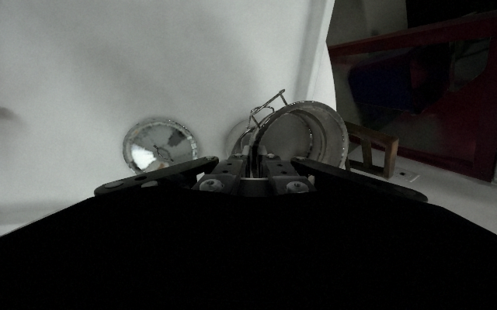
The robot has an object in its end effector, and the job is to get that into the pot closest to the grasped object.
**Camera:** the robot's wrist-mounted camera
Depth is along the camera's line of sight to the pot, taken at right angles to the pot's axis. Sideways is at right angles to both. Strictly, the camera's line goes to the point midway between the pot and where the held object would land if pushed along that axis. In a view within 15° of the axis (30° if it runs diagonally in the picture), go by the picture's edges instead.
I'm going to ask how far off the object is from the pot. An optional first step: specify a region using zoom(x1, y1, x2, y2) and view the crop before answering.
zoom(190, 60, 360, 230)
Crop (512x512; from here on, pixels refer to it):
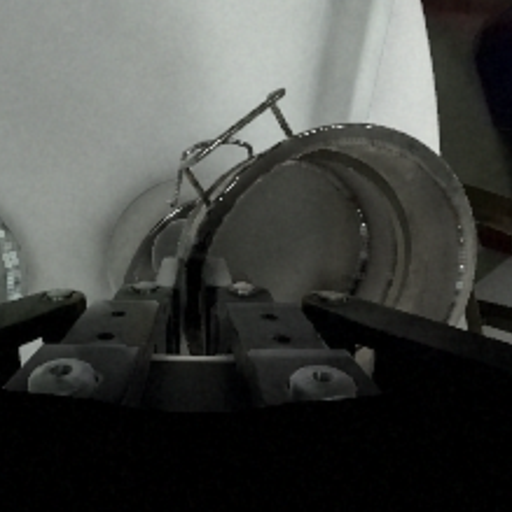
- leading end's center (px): (274, 258)
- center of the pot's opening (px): (231, 301)
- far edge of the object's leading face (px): (338, 311)
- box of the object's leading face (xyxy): [177, 155, 365, 348]
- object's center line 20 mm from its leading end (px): (297, 272)
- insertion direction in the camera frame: [-0.27, -0.34, 0.90]
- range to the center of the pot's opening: 19.8 cm
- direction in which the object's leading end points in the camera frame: [-0.20, -0.30, 0.93]
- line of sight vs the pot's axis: 32°
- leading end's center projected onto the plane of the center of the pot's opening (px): (264, 252)
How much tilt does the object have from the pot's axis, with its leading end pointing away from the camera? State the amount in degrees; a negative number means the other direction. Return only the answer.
5
